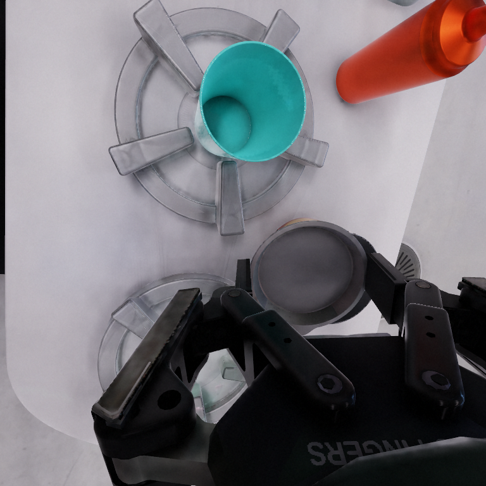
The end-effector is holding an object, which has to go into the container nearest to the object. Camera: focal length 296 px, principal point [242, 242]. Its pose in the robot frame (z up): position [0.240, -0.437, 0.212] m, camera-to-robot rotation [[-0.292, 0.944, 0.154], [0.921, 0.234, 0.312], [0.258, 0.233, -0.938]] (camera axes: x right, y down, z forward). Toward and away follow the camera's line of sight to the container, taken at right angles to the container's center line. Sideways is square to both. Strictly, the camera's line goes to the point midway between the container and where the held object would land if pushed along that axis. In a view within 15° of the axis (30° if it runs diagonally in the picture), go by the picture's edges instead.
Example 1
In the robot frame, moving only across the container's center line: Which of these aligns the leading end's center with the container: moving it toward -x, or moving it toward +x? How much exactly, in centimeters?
0.24 cm +x
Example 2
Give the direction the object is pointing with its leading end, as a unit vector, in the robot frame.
[-0.18, 0.20, -0.96]
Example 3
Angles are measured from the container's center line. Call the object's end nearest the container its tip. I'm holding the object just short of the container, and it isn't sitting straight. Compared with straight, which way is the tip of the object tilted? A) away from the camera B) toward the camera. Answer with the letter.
A
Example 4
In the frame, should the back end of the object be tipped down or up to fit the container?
up
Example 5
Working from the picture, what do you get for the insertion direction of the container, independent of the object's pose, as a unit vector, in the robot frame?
[0.00, 0.00, -1.00]
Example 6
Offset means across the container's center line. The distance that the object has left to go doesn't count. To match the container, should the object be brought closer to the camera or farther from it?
Farther
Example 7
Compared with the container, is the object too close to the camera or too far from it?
Too close
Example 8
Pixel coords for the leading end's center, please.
[305, 271]
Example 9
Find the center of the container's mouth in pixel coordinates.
[339, 280]
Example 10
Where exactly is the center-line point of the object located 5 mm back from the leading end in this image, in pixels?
[306, 275]
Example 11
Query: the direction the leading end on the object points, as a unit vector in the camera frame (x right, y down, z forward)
[-0.01, -0.35, 0.94]
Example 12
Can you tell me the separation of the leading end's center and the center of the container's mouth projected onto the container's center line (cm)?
1.02
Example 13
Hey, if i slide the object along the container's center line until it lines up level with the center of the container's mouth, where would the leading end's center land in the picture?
[297, 266]
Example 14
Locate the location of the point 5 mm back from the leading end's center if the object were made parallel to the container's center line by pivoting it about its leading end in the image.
[309, 274]
